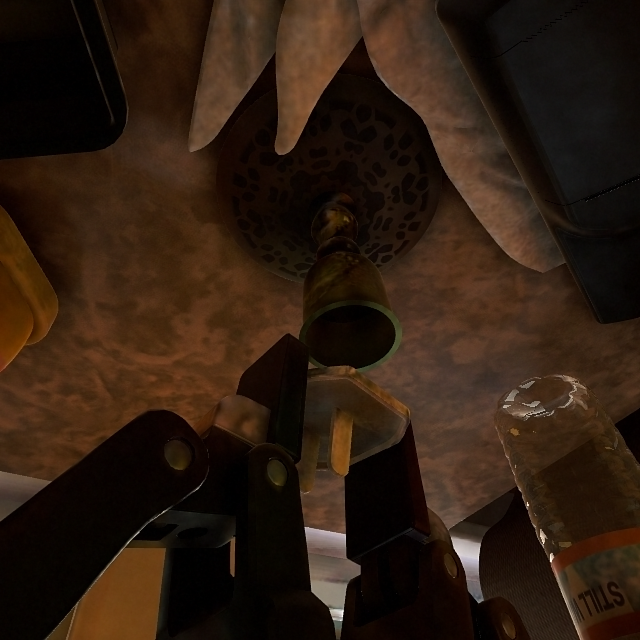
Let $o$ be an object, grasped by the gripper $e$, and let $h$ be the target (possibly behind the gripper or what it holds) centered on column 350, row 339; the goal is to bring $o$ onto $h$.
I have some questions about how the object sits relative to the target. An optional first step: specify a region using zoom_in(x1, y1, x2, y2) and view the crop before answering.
zoom_in(240, 250, 500, 510)
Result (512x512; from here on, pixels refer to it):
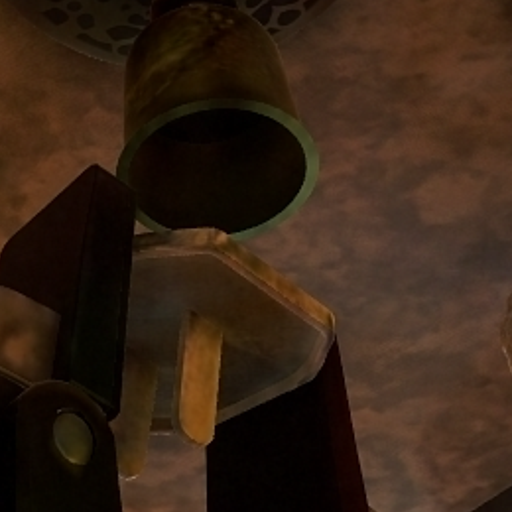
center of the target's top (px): (217, 176)
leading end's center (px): (171, 331)
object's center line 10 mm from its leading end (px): (163, 394)
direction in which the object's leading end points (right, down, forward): [0.11, -0.66, 0.75]
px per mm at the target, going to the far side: 4.9
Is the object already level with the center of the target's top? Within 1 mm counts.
no
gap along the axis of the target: 19 mm
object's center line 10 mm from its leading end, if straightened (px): (176, 396)
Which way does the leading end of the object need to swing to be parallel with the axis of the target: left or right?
left
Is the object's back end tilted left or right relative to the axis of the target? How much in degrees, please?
9.5 degrees left
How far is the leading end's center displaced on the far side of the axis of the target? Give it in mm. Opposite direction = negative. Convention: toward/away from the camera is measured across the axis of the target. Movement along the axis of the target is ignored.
+10
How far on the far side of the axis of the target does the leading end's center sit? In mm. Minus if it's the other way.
+10
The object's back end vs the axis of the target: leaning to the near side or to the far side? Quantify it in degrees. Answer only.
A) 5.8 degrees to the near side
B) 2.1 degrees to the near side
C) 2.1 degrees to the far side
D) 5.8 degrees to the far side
B
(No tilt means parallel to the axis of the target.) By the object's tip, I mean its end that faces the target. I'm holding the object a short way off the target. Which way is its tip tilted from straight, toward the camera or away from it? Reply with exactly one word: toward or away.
away
